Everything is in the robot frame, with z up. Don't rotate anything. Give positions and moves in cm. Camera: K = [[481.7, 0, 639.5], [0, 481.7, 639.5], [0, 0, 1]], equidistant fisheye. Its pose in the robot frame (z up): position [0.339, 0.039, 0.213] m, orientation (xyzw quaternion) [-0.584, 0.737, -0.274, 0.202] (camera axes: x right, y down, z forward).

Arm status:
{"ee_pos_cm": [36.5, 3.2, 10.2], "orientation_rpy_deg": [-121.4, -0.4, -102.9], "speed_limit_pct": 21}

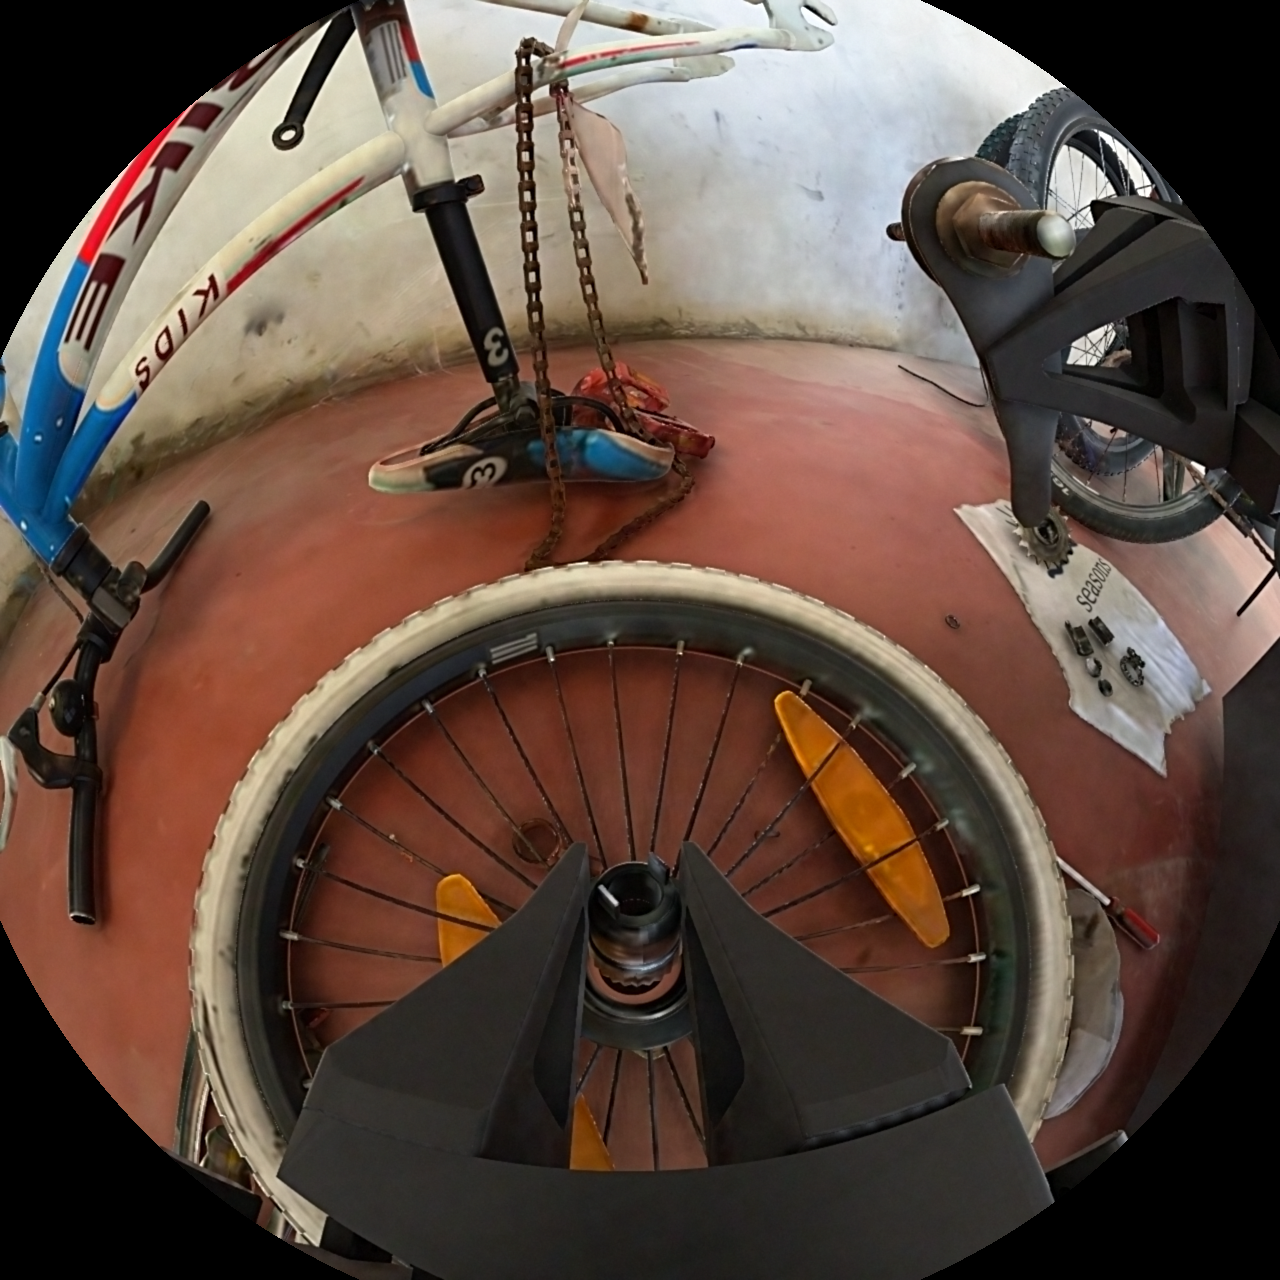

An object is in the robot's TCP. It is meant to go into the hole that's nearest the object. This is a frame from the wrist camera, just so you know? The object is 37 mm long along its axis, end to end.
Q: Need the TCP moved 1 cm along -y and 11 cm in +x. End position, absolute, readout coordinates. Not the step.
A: [47.5, 2.2, 10.2]

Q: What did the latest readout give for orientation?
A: [-121.4, -0.4, -102.9]
